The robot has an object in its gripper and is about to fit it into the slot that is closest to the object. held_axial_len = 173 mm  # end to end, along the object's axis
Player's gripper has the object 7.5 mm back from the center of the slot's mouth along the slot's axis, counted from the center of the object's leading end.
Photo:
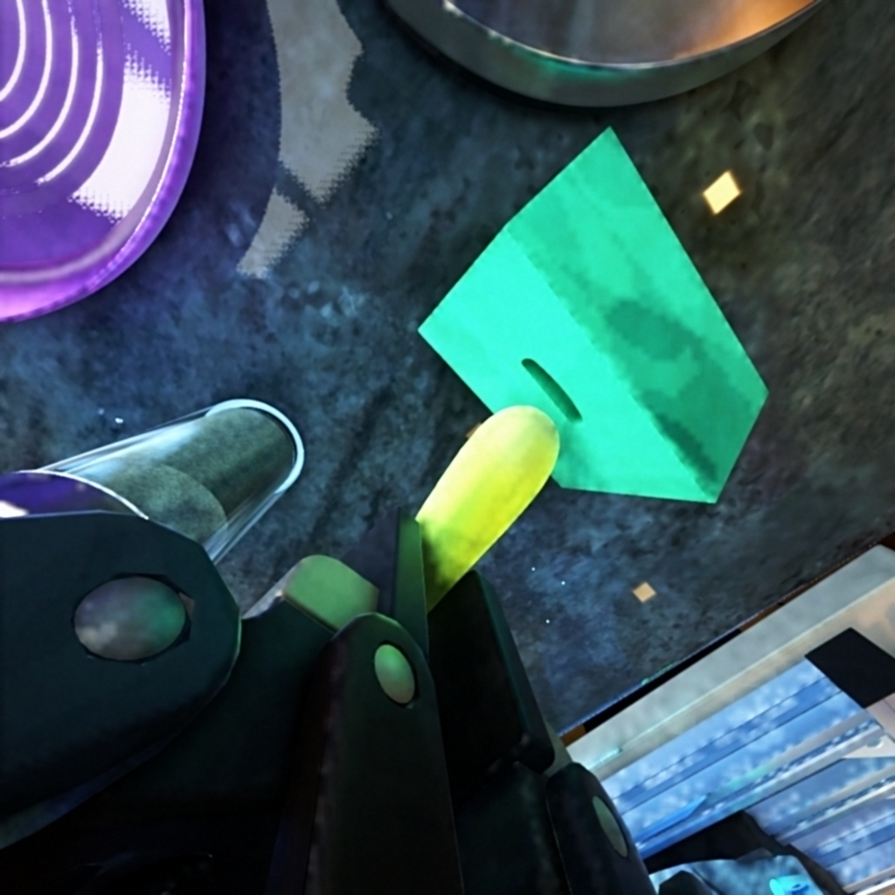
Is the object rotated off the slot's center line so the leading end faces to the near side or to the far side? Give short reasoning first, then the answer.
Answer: Leading end at (544, 416)
30 mm back along its center line: (471, 514)
If it were straight, that would be at (472, 512)
The difference has a component of 3.7 px to the far side
At about 0.83 px/mm, that's 3.7 / 0.83 = 4.5 mm
Its rear end leans asin(4.5 / 30) = 9° that way, so its leading end points to the near side
So: Near side
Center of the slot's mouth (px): (554, 391)
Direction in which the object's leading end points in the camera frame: [0.61, -0.78, 0.15]
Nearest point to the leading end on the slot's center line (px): (538, 412)
